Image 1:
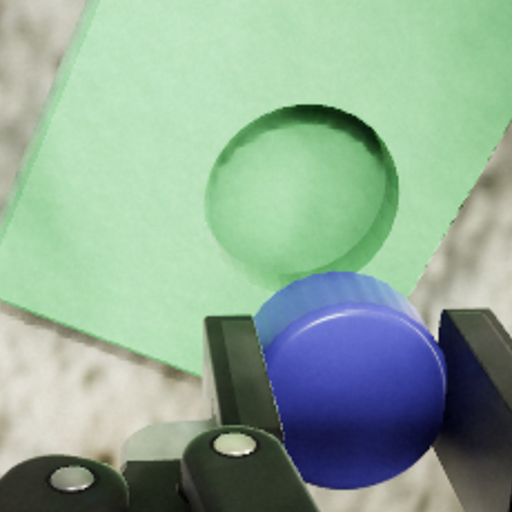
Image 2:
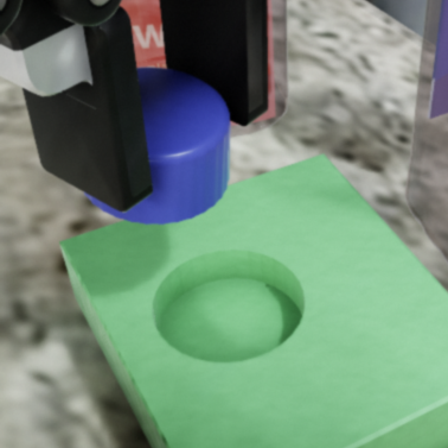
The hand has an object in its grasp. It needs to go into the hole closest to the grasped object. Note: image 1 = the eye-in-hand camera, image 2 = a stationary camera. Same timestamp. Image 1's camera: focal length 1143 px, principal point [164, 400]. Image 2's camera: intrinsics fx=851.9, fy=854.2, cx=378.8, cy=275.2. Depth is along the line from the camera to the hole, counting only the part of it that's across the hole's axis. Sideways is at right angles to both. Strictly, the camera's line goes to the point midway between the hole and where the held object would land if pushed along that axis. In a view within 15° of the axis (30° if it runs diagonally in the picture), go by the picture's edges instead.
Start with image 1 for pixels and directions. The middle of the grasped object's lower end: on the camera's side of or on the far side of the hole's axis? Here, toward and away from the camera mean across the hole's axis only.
far side

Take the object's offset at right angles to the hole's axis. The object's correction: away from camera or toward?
Toward the camera.

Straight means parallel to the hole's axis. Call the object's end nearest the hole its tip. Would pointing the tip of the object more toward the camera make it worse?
No

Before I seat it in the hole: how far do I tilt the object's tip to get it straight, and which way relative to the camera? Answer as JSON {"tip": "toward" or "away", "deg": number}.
{"tip": "toward", "deg": 7}

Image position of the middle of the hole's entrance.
[302, 202]

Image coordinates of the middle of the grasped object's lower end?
[333, 364]

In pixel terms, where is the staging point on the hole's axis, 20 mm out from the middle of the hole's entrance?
[322, 241]

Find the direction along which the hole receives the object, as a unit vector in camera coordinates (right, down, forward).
[-0.06, -0.47, 0.88]

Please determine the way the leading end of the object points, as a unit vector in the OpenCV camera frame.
[-0.02, -0.37, 0.93]

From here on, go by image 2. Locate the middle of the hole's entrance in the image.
[229, 302]

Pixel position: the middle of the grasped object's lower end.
[155, 172]

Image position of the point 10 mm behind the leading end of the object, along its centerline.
[154, 135]

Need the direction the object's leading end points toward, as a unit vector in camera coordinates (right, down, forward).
[-0.17, 0.66, 0.73]

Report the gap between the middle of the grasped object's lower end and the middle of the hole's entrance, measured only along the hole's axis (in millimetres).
30.5

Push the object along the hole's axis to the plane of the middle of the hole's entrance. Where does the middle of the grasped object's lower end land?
[171, 273]

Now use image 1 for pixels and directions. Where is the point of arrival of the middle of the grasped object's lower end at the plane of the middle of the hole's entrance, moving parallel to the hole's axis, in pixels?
[301, 291]

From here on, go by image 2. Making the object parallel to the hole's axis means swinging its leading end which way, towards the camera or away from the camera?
towards
